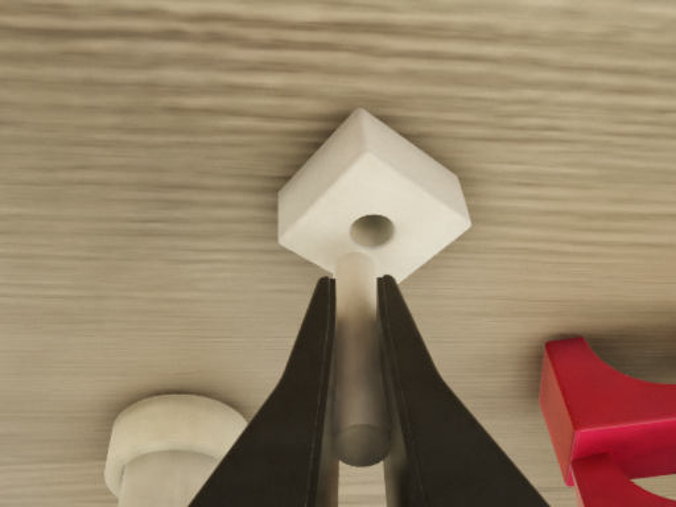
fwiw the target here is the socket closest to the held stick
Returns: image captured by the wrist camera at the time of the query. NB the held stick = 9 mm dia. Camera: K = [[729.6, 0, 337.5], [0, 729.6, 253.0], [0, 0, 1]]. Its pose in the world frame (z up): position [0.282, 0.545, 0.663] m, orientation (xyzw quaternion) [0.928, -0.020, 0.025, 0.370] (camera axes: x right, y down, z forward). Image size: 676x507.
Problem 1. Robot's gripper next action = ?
Tilt the held stick's tail end 2.0° to the right and 12.4° away from the viewer, pivoting on its leading end. Shift the held stick 4 mm to the right and 4 mm toward the viewer. Then slide it straight in.
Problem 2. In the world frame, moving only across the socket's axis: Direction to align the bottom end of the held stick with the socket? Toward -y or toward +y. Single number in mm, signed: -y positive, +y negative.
-5
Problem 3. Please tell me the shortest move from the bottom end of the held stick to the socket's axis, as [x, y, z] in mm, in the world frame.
[4.0, 4.5, 0.0]
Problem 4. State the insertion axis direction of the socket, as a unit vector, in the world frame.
[0.00, 0.00, -1.00]
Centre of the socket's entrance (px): (372, 233)
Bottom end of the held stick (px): (355, 269)
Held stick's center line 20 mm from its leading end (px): (357, 329)
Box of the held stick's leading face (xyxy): [333, 251, 376, 288]
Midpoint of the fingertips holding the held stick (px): (359, 303)
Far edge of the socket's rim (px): (374, 250)
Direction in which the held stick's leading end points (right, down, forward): [0.00, -0.52, 0.85]
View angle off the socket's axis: 42.3°
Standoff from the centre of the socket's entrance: 6 mm
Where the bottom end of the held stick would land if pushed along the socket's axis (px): (352, 250)
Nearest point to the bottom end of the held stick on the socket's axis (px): (375, 252)
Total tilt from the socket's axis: 12.6°
